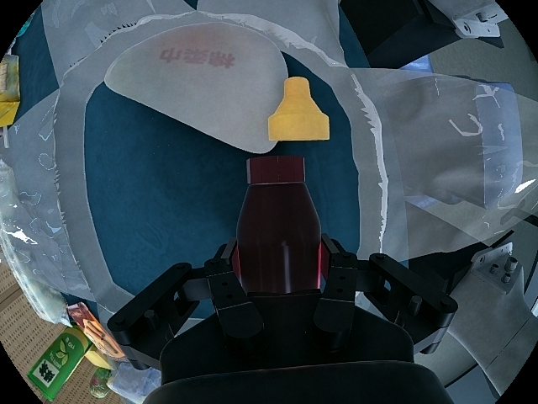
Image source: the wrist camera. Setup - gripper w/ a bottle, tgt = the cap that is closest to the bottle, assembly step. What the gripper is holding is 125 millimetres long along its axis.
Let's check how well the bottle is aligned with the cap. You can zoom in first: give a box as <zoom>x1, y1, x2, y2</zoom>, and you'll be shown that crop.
<zoom>210, 110, 430, 330</zoom>
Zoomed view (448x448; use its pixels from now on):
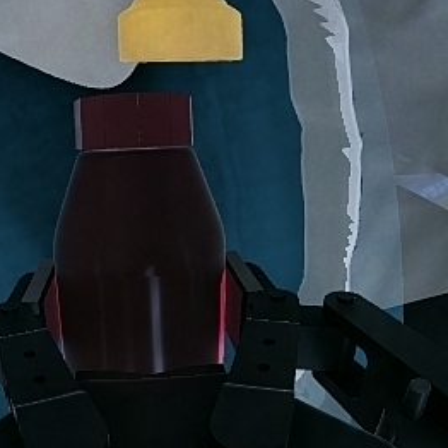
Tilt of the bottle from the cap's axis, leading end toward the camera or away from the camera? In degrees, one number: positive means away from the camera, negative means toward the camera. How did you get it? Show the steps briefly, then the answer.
If it were straight, the bottle would be seen about 94° from end-on
It's seen about 85° from end-on
Its back end leans 94 - 85 = 9° toward the camera, so its leading end points away from the camera
Answer: 9
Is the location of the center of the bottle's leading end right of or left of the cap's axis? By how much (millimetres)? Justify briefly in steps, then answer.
Leading end at (132, 98), cap at (181, 60)
Gap along the axis ≈ 12.1 mm
Pushed straight in, it lands at (131, 60)
Its miss has a component of 49.6 px left
Scale that way ≈ 3.02 px/mm
Offset = 49.6 / 3.02 = 16.4 mm
Answer: Left, 16.4 mm
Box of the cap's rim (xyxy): [127, 58, 236, 62]
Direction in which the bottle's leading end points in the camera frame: [-0.05, -0.99, -0.11]
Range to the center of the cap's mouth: 15.1 cm
